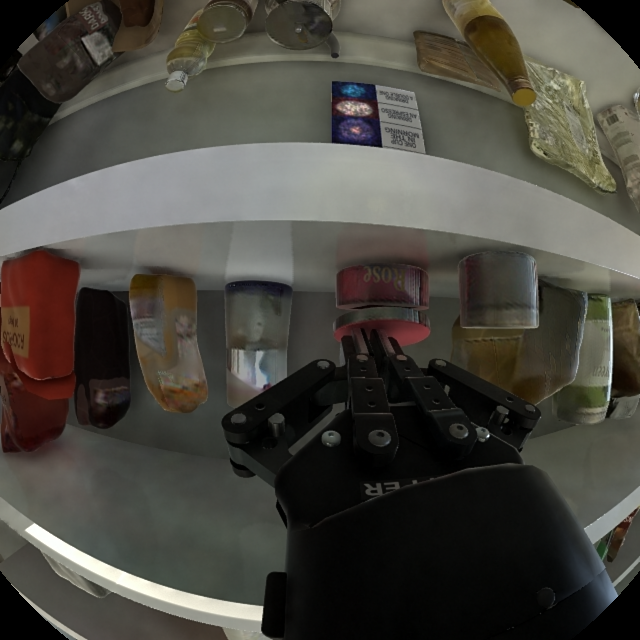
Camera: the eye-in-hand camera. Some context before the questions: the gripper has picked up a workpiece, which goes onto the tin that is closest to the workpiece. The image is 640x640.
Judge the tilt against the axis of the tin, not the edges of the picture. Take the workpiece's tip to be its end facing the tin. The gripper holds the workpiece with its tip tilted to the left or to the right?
The tip is tilted to the left.
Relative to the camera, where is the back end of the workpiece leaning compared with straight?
Toward the camera
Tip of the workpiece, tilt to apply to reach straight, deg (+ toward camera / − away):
17.2°
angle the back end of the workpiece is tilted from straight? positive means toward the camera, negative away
+17.2°
